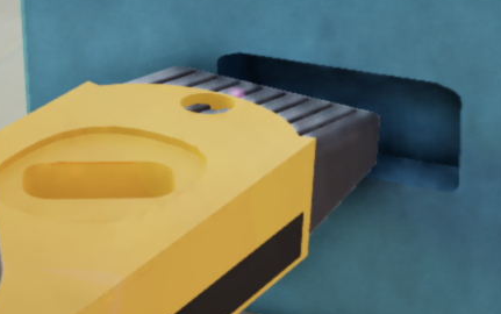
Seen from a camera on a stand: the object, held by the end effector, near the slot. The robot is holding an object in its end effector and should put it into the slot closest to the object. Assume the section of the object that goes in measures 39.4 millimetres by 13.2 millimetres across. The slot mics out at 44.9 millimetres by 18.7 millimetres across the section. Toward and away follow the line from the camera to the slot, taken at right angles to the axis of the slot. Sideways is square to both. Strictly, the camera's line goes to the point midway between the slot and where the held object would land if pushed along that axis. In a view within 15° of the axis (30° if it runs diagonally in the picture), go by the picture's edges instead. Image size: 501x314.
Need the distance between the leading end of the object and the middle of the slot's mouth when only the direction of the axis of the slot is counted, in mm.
0.1 mm
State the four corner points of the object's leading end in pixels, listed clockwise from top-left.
(176, 61), (383, 111), (379, 165), (174, 113)
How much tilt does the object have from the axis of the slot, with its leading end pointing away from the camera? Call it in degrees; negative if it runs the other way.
0
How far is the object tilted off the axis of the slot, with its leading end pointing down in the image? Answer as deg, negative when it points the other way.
0
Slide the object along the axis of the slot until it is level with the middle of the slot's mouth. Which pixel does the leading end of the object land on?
(276, 112)
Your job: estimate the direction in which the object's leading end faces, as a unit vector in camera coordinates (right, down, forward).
[0.45, -0.33, 0.83]
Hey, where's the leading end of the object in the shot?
(276, 112)
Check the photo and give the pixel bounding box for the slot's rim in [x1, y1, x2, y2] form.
[216, 49, 461, 194]
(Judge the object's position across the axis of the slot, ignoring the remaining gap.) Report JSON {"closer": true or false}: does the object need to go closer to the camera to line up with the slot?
{"closer": true}
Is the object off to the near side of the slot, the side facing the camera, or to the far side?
far
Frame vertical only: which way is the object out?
Toward the top
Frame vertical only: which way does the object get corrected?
Toward the bottom
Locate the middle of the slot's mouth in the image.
(335, 120)
